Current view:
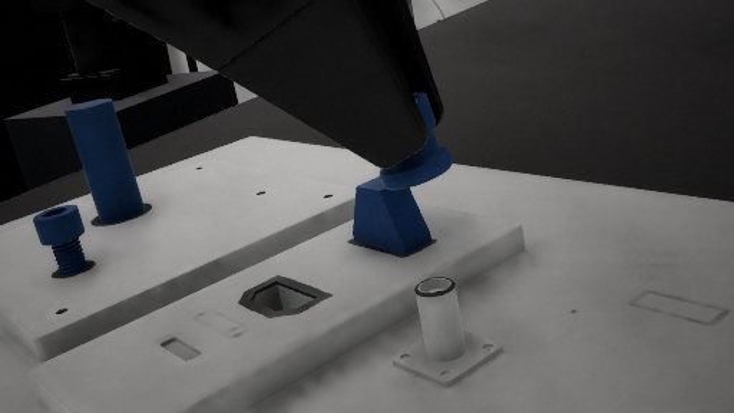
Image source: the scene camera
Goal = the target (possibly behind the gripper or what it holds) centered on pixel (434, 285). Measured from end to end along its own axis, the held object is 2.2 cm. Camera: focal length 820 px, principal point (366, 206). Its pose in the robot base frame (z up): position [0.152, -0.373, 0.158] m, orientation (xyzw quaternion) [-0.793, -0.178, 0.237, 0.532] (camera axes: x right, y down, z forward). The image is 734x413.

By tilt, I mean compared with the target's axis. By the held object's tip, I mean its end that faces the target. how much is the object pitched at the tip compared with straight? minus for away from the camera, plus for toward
+3°

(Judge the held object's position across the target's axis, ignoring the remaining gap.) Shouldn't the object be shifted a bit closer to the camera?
Yes

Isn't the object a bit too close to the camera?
No

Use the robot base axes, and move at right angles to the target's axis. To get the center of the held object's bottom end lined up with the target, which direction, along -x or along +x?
+x

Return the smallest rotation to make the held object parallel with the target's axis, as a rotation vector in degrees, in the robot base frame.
[-3, 10, 0]

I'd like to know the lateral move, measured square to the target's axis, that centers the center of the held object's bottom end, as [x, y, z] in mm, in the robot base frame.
[1.2, -3.1, 0.0]

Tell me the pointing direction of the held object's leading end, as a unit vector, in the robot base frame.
[0.17, 0.05, -0.98]

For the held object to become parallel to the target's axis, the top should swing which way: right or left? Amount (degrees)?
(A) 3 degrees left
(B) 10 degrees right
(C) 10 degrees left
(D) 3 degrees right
B

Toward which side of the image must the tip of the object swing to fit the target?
Left
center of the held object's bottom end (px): (418, 175)
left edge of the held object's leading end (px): (383, 187)
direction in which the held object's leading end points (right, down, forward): [0.35, 0.90, 0.26]
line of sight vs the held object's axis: 76 degrees
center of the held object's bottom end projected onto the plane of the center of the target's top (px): (436, 278)
